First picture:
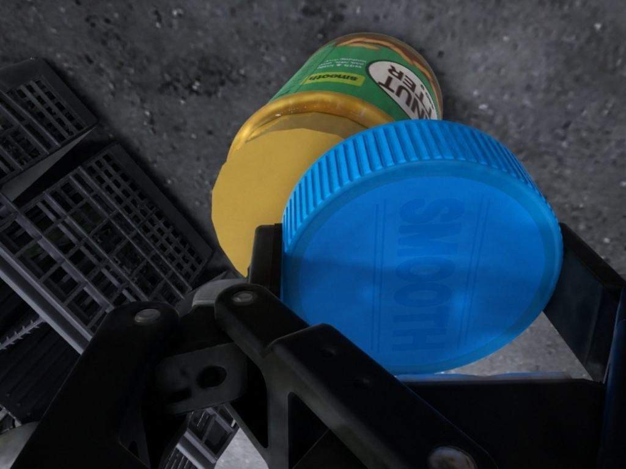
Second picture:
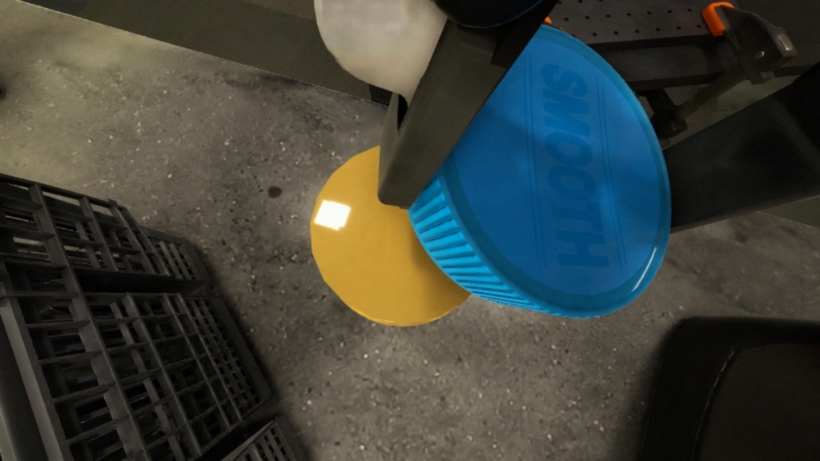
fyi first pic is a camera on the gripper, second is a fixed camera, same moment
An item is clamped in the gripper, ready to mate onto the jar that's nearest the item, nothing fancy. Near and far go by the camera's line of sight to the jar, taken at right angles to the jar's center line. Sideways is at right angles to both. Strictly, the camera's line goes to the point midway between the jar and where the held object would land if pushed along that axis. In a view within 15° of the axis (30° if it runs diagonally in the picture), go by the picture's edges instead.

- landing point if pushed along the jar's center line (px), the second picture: [493, 203]
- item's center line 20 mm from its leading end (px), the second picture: [570, 158]
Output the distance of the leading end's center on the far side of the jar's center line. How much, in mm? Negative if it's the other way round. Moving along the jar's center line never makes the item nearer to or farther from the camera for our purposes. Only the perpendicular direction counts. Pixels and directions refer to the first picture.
-17.5
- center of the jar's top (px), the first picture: [307, 226]
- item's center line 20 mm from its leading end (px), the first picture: [420, 281]
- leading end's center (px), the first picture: [407, 235]
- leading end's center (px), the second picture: [510, 186]
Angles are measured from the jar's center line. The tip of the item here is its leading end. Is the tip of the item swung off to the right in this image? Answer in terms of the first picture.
No.
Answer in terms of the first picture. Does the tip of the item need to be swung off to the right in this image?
Yes.
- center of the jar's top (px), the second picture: [405, 223]
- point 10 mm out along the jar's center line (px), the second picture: [405, 214]
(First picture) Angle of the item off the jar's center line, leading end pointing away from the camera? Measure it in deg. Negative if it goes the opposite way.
-1
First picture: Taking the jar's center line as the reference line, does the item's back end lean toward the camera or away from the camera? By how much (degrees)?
away, 1 deg
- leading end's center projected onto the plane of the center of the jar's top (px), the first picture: [412, 212]
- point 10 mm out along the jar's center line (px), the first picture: [299, 242]
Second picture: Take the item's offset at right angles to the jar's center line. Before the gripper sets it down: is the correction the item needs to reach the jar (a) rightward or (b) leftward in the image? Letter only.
b
